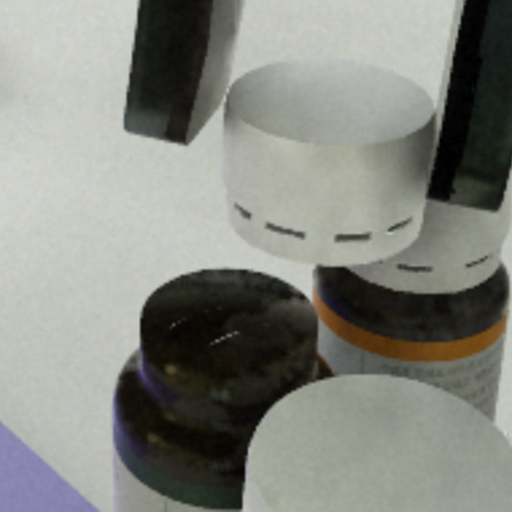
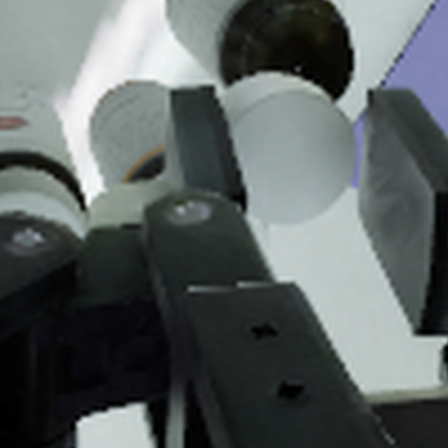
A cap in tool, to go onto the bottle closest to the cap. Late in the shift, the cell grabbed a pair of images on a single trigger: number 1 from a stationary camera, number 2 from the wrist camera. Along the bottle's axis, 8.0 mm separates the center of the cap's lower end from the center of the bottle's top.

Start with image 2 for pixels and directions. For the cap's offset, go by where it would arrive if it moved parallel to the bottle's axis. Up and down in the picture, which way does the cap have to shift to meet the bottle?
Up
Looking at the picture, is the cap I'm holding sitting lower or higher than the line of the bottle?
lower
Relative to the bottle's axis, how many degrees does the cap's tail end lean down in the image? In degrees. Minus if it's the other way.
0.3
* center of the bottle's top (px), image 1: [229, 317]
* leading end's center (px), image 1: [323, 213]
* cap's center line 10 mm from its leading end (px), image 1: [328, 128]
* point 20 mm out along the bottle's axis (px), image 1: [234, 143]
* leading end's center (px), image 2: [266, 136]
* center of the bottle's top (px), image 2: [302, 65]
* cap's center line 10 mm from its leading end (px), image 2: [283, 153]
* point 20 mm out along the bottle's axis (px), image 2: [339, 91]
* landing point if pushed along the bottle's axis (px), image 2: [254, 123]
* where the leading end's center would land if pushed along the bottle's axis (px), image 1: [319, 277]
